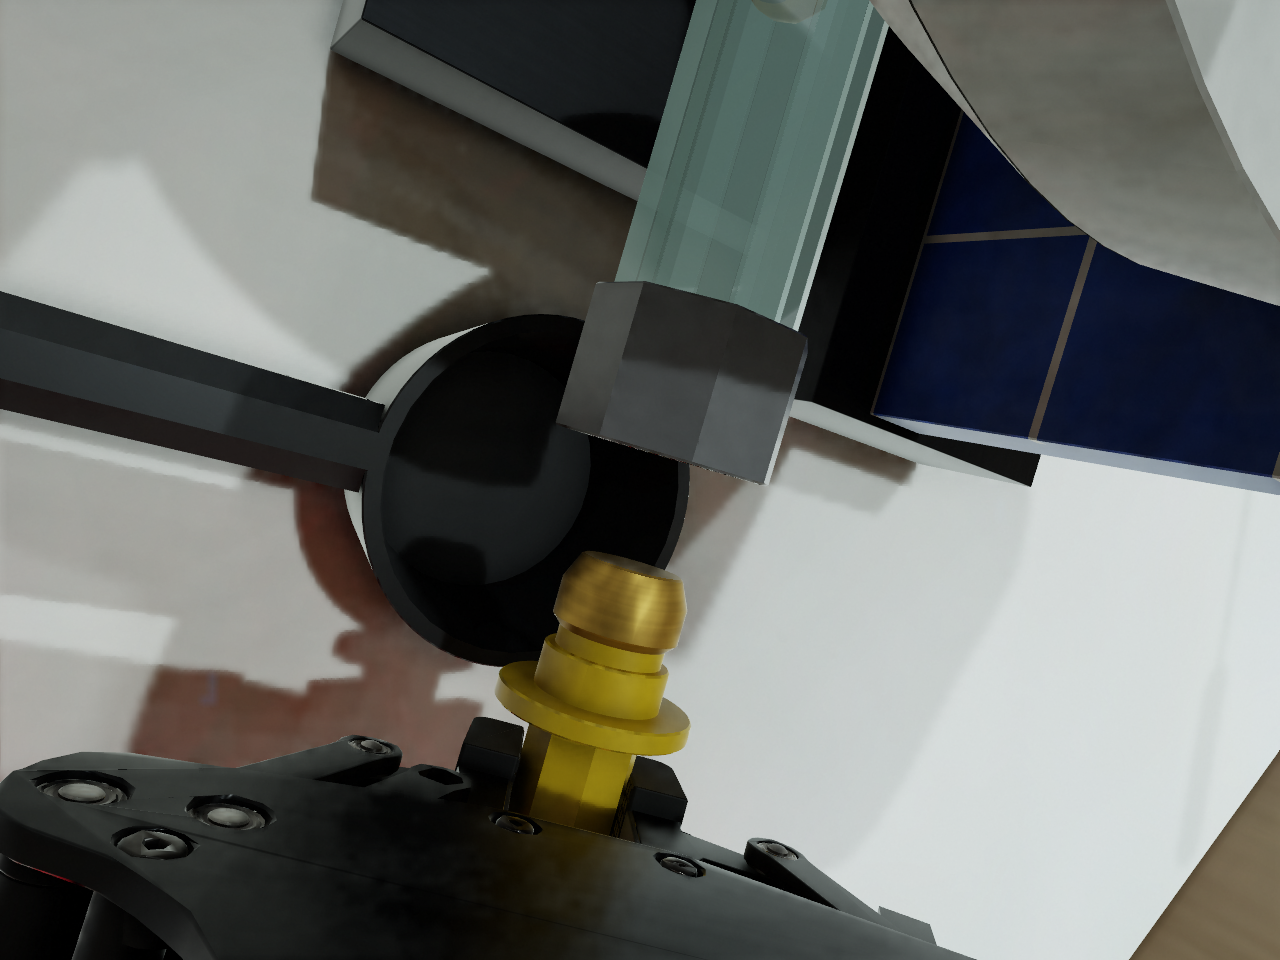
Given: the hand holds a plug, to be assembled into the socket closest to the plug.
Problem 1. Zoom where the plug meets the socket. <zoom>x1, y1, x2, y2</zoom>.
<zoom>310, 400, 870, 960</zoom>
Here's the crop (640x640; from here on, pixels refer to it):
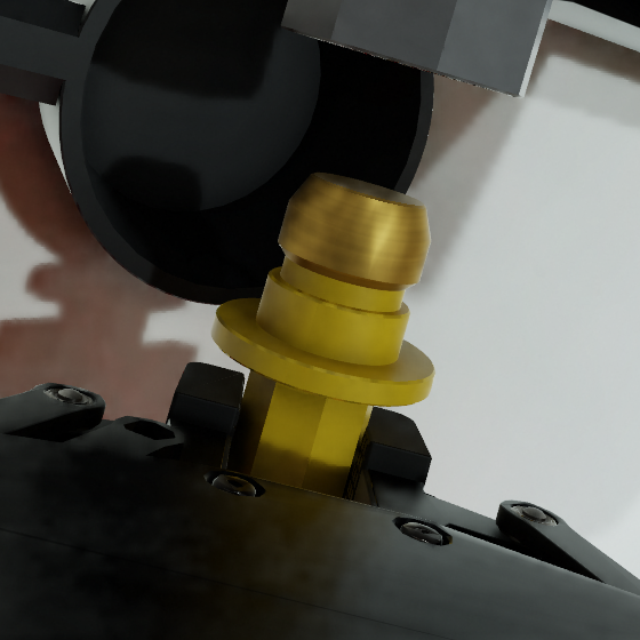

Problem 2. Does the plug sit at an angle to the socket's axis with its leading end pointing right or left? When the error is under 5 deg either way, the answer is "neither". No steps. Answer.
neither

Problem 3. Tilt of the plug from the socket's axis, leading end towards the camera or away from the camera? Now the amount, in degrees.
1 deg away
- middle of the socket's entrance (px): [404, 64]
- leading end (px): [369, 188]
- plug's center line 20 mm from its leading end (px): [325, 344]
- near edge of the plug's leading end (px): [367, 195]
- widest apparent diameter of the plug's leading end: 129 px
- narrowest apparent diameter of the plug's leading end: 14 px
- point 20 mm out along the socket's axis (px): [357, 222]
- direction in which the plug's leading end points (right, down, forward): [0.27, -0.96, -0.01]
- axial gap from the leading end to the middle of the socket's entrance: 15.9 mm
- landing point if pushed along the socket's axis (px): [405, 64]
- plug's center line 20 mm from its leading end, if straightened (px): [323, 342]
